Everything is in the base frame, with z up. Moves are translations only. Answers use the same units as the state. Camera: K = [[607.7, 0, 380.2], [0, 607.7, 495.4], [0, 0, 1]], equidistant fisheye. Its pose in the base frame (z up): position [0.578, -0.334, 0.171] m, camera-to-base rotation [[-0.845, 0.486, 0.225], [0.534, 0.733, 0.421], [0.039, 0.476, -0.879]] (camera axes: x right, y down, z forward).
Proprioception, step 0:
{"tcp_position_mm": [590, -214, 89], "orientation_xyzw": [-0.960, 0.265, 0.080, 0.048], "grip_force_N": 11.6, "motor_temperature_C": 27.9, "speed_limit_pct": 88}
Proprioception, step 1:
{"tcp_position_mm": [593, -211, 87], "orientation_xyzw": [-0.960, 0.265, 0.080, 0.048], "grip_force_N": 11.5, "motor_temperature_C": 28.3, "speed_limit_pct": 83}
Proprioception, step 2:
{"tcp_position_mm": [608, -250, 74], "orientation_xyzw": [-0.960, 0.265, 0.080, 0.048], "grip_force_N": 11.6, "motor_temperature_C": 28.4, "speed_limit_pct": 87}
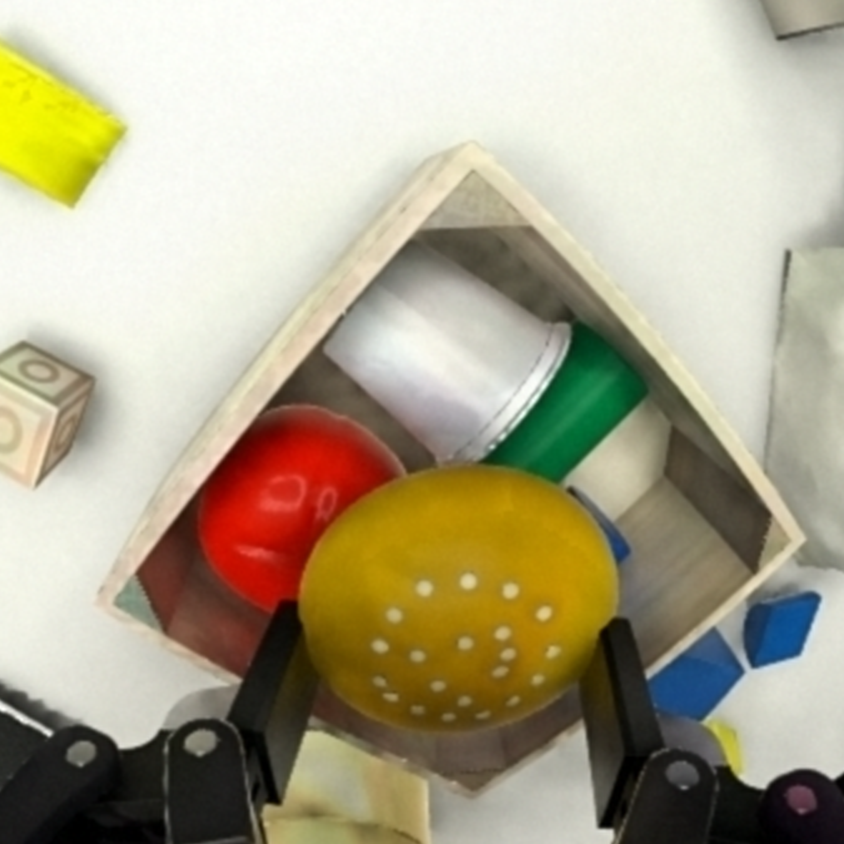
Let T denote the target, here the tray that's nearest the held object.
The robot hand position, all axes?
[608, -250, 74]
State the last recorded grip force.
11.6 N
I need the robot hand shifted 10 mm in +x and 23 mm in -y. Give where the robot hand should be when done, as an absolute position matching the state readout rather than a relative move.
[618, -273, 74]
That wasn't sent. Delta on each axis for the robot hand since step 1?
[15, -39, -13]
